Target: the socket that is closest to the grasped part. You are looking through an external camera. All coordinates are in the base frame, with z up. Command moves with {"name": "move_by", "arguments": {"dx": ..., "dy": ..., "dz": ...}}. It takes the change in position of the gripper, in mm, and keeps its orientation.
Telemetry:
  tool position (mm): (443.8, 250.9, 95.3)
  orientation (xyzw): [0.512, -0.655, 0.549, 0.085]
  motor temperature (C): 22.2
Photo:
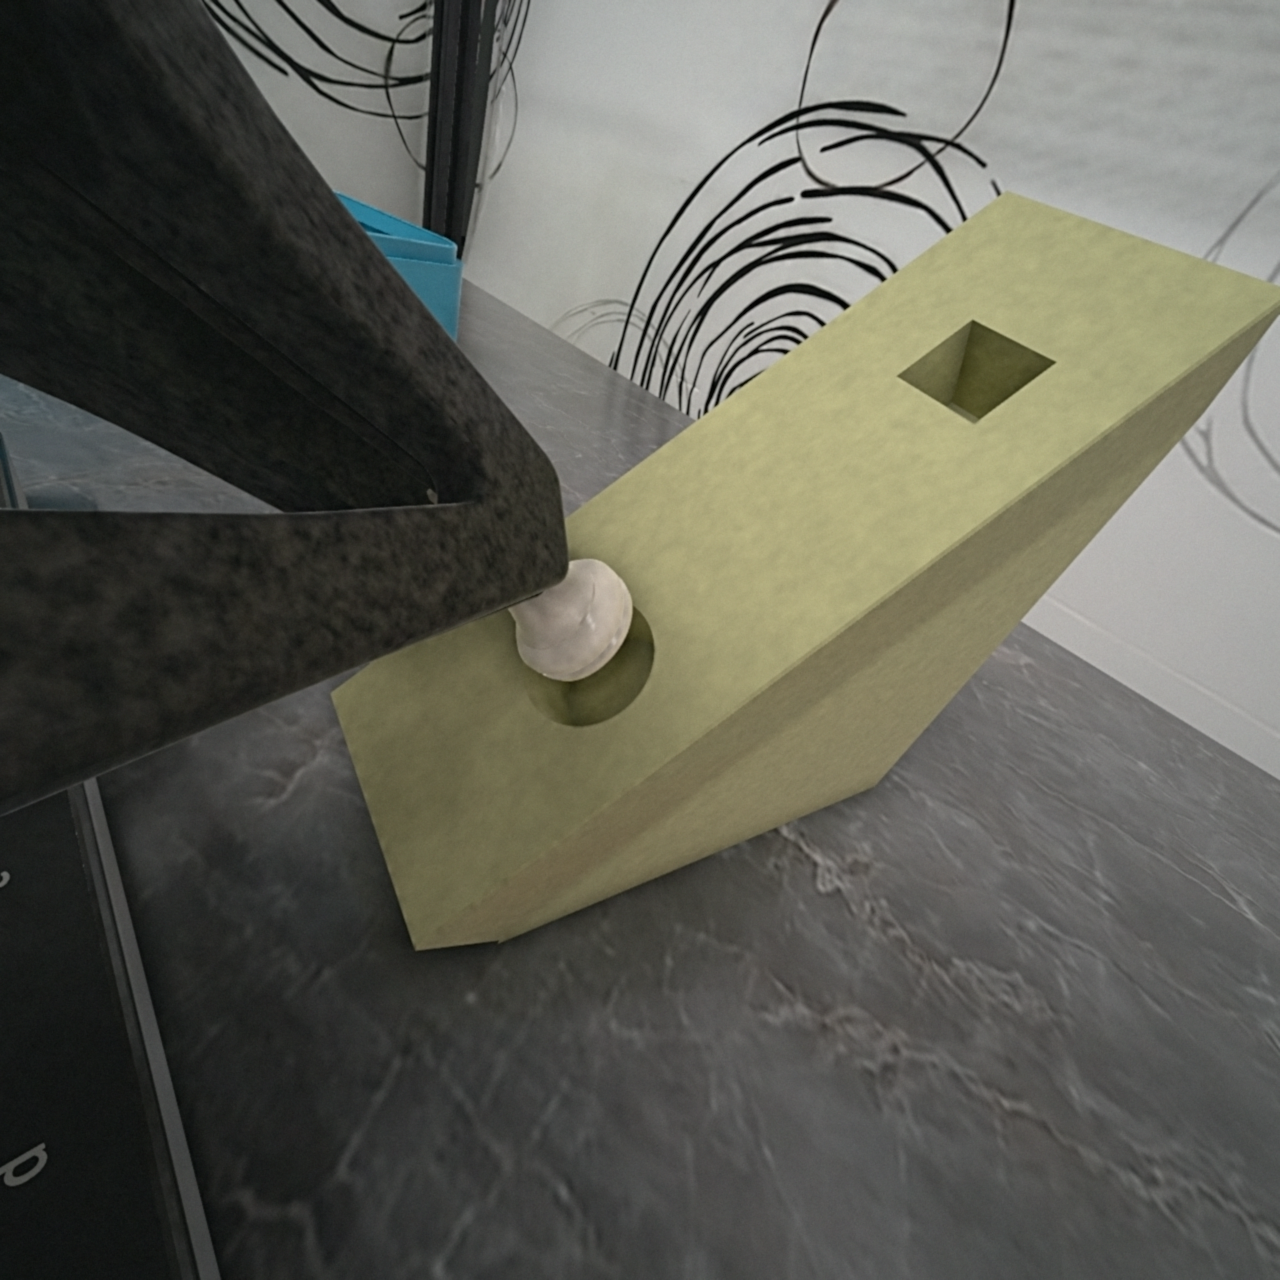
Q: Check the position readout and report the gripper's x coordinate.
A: 443.8 mm
